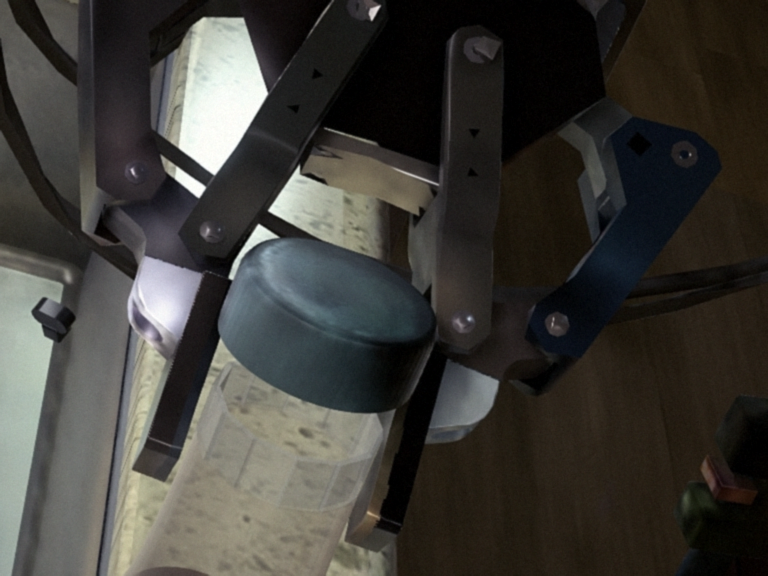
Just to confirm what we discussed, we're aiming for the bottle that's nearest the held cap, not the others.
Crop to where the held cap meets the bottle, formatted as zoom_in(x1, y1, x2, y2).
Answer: zoom_in(150, 240, 480, 570)
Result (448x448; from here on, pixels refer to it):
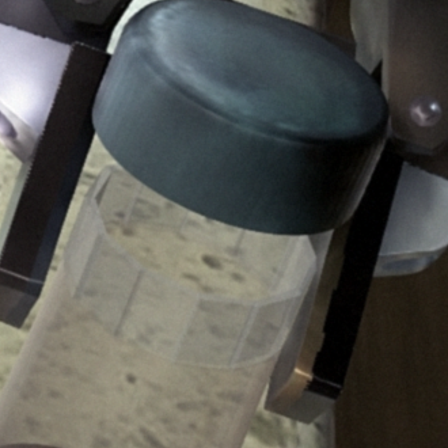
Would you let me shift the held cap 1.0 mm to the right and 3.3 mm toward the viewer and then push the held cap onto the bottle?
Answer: No. Tilt the held cap's tail end 4° toward the viewer, pivoting on its leading end. Then make that move, and guide it straight on.
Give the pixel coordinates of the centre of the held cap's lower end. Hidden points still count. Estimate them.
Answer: [224, 156]
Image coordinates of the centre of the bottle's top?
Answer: [202, 229]
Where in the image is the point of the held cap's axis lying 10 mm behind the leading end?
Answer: [248, 98]
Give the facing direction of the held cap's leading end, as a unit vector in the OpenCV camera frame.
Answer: [-0.35, 0.84, 0.41]
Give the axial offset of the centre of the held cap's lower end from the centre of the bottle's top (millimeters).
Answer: 10.8
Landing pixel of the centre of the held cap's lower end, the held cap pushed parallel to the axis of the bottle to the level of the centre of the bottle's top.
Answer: [200, 215]
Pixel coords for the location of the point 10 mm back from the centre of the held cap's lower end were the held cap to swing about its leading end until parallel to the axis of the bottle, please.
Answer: [247, 100]
